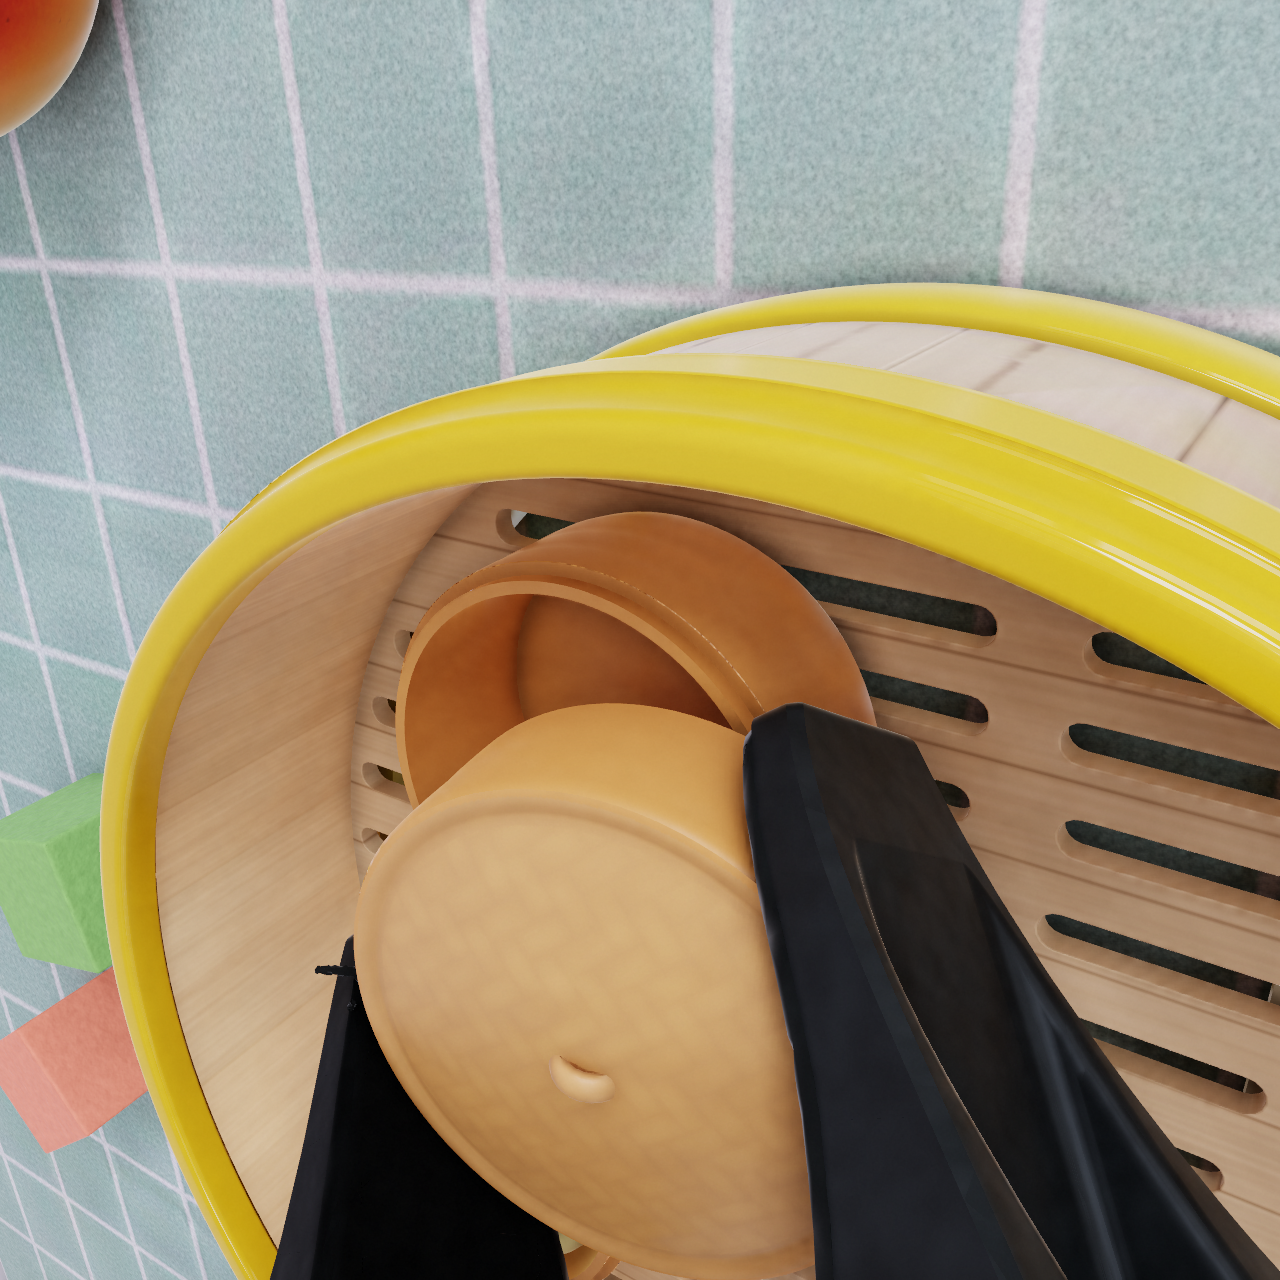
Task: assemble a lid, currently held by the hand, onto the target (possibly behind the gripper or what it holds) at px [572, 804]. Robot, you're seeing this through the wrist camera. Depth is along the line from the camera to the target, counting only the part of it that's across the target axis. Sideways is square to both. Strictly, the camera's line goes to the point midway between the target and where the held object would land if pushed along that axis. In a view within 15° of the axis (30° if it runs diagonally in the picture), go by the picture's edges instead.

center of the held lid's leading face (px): (668, 946)
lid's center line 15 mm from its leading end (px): (611, 1033)
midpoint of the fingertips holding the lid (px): (593, 851)
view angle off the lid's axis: 45 degrees
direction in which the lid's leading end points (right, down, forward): [0.42, -0.39, 0.82]
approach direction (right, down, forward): [0.53, -0.36, 0.77]
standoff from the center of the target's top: 8 mm
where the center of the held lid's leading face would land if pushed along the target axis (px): (703, 909)
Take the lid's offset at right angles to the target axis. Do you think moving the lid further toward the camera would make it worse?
Yes
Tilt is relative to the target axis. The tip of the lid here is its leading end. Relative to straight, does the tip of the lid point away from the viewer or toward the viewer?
away
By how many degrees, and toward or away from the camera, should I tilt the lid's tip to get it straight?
4 degrees, toward the camera.
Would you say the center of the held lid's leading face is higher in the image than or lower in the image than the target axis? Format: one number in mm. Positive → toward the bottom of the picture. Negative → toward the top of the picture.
+20
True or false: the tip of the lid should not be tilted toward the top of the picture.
True
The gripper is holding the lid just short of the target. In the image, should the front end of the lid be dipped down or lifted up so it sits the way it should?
down
